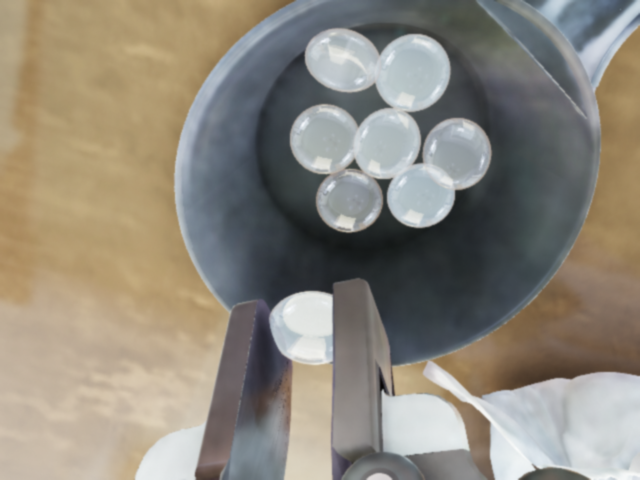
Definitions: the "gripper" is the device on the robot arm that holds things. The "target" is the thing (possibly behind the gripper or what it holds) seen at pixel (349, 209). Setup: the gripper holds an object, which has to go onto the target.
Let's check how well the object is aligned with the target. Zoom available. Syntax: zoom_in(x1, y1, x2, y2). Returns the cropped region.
zoom_in(180, 100, 470, 390)
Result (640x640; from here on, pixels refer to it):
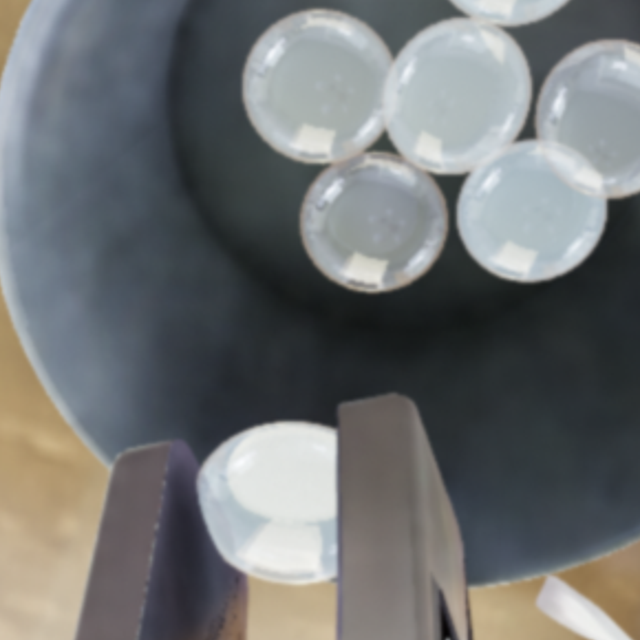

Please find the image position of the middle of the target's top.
[374, 240]

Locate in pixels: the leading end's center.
[295, 477]

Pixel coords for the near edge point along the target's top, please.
[376, 198]

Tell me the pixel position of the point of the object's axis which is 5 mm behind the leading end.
[293, 516]

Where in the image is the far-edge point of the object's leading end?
[296, 537]

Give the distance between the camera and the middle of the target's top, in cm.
14.7 cm

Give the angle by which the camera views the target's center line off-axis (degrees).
24°

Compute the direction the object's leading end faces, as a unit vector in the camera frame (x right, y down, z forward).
[0.03, -0.63, 0.78]

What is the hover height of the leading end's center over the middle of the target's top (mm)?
41.0 mm

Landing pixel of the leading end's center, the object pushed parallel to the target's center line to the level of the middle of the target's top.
[308, 291]

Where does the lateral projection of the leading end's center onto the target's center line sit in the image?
[383, 414]

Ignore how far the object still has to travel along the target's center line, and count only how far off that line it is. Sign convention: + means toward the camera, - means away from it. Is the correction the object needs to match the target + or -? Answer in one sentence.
The correction is +.

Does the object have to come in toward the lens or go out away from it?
in

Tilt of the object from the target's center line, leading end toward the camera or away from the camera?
Toward
